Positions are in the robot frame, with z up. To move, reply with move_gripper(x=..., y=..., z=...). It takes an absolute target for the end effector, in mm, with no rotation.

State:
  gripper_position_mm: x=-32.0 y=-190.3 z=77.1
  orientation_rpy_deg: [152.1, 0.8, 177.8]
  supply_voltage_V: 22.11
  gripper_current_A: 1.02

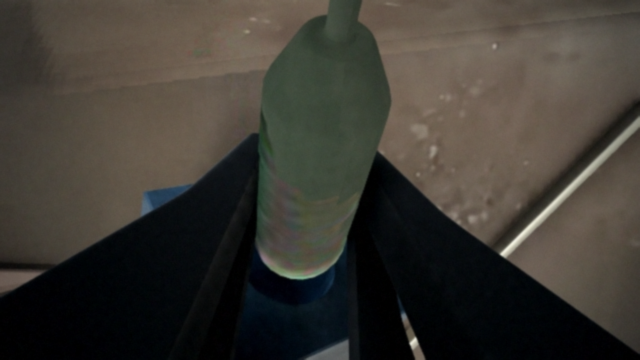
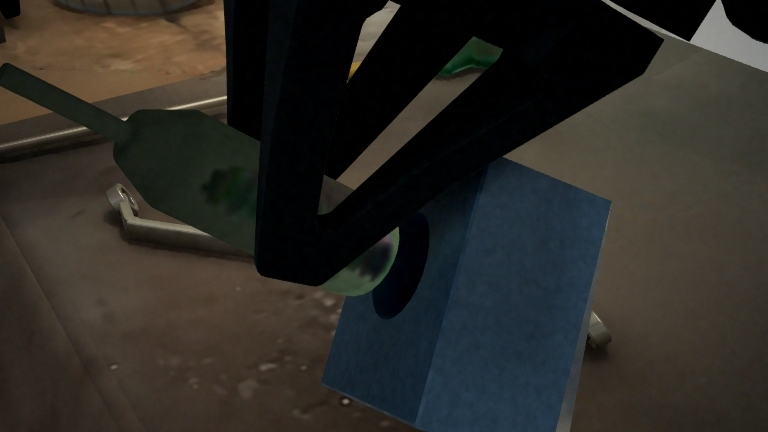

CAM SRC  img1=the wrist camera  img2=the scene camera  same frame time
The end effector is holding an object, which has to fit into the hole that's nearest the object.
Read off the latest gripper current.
1.02 A
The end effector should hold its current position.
move_gripper(x=-32.0, y=-190.3, z=77.1)
